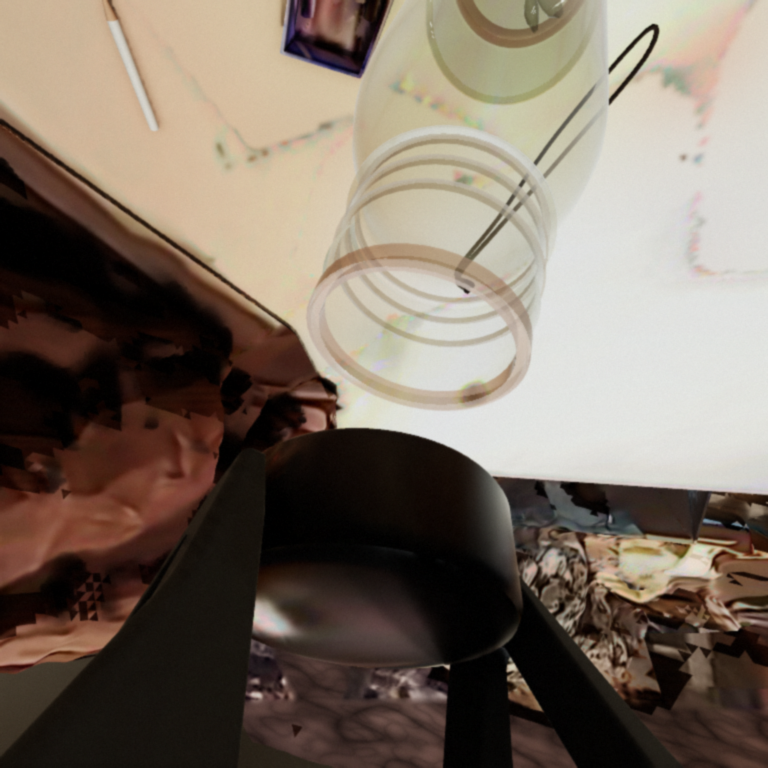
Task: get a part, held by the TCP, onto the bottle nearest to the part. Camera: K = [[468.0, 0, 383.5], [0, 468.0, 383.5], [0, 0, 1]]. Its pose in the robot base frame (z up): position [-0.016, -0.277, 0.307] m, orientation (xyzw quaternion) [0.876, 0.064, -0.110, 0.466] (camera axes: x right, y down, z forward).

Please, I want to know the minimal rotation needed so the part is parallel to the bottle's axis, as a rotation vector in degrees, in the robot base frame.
[13, -10, 0]
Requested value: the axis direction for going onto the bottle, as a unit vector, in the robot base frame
[0.00, 0.00, -1.00]
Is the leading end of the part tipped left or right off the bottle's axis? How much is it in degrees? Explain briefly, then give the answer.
Leading end at (372, 515)
20 mm back along its center line: (361, 619)
If it were straight, that would be at (342, 622)
The difference has a component of 17.0 px right
At about 5.76 px/mm, that's 17.0 / 5.76 = 3.0 mm
Its rear end leans asin(3.0 / 20) = 9° that way, so its leading end points left
Answer: 9° left
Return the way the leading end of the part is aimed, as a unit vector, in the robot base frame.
[-0.17, -0.22, -0.96]
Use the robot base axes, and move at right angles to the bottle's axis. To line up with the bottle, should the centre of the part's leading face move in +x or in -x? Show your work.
Move right ≈ -1.1 mm, along [0.99, -0.10, 0.00]
Move away from the camera ≈ -17.0 mm, along [-0.10, -0.99, 0.00]
x: -1.1 × 0.99 + -17.0 × -0.1 = 0.6 mm
Answer: +x
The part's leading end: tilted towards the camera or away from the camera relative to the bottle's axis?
away
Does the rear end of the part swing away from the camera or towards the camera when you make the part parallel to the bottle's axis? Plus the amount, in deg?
14° away
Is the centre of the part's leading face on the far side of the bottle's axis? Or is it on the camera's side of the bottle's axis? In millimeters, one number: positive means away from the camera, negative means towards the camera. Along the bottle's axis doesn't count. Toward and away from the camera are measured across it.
+17.0
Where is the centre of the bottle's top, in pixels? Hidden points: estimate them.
(412, 350)
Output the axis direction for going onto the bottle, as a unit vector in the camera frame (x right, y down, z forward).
[0.25, -0.80, 0.54]
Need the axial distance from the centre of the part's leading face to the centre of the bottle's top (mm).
29.9
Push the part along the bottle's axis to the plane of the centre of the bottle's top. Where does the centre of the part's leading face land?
(405, 394)
